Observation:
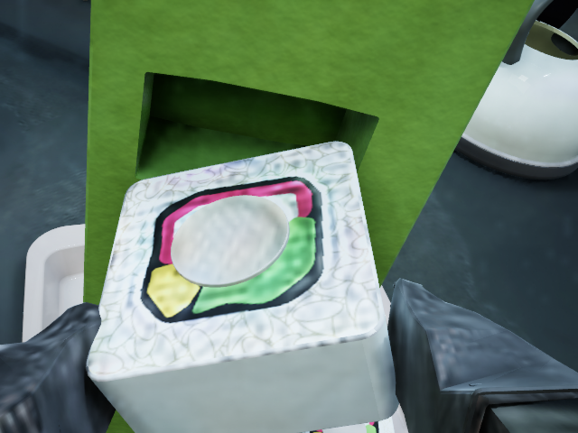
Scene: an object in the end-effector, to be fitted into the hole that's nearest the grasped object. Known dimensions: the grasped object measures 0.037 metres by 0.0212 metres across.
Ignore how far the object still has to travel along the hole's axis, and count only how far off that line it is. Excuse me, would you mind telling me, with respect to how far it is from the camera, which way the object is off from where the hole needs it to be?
Too far from the camera

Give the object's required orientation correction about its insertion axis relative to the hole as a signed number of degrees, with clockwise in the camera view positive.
26.2°

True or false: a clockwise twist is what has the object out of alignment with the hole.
False

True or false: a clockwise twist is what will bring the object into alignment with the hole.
True

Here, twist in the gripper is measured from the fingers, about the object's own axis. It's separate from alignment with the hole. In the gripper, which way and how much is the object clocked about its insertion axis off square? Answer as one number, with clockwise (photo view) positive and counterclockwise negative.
-11.4°

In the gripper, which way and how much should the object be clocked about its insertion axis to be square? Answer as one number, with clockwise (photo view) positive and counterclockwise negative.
11.4°
